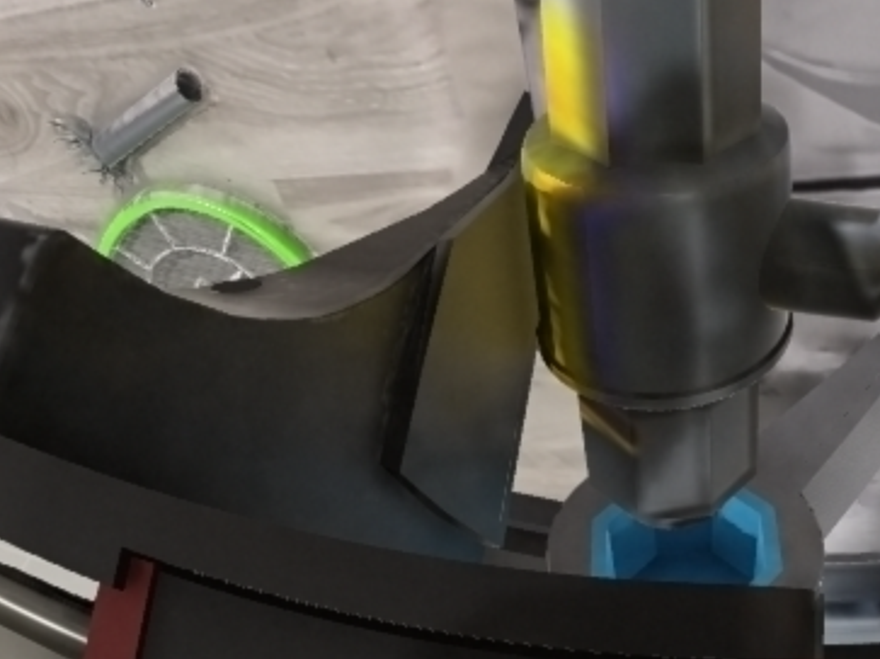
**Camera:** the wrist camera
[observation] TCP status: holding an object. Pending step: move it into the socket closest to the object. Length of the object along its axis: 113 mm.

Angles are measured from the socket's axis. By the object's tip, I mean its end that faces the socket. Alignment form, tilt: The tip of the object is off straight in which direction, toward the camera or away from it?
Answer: The tip is off straight by 9° toward the camera.

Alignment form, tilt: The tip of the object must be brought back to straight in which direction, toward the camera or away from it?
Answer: The tip must be brought back 9° away from the camera.

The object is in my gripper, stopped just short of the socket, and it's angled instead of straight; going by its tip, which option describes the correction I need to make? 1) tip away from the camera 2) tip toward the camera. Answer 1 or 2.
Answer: 1

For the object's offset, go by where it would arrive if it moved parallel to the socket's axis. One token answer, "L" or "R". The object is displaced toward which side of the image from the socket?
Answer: L

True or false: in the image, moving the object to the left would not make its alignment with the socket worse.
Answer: False

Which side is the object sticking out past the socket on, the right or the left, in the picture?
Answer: left

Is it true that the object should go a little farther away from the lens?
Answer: No

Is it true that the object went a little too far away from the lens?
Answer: Yes
